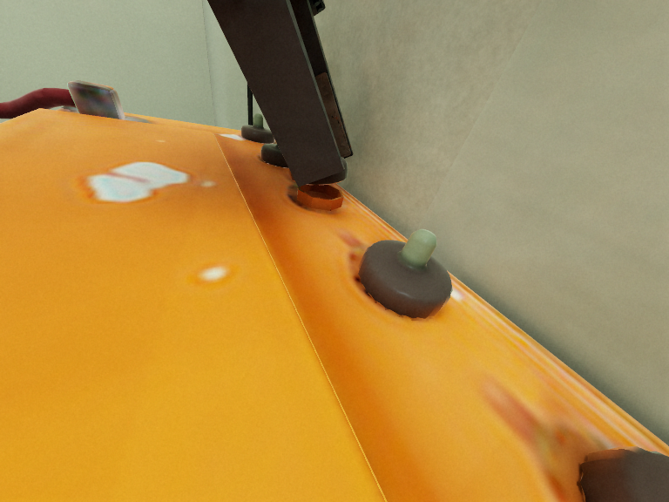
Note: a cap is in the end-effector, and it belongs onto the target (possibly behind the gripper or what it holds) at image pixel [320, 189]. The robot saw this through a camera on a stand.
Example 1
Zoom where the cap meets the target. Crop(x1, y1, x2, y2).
crop(250, 140, 350, 240)
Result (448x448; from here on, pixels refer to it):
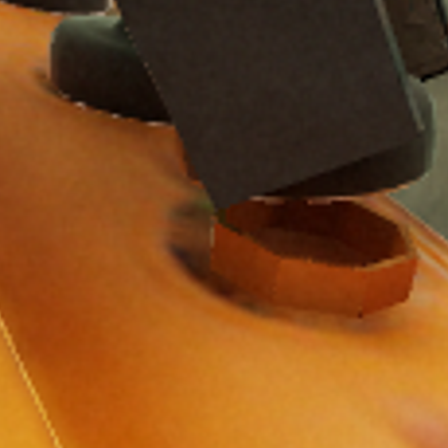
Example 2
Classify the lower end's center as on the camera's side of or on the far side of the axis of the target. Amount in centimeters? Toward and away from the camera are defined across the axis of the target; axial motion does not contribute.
far side, 0.42 cm
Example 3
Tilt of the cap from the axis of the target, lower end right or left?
right
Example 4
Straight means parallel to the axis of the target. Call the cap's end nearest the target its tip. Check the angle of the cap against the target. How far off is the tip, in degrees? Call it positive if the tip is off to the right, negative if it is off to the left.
+13°
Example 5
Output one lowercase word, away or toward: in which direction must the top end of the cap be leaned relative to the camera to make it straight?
toward
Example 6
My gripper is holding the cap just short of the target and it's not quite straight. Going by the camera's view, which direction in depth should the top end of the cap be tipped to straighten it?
Toward the camera
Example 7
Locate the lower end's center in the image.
(309, 166)
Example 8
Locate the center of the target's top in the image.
(317, 223)
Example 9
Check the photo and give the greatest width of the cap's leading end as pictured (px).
257 px
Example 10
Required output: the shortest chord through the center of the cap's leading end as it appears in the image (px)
67 px
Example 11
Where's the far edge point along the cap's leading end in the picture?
(316, 136)
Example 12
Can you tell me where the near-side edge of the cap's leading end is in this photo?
(299, 204)
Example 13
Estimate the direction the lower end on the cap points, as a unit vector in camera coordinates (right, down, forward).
[0.00, 0.83, 0.56]
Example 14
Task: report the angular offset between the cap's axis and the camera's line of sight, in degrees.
76°
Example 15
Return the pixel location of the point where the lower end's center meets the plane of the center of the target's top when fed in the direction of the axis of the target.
(301, 209)
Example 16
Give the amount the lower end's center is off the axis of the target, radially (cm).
0.49 cm
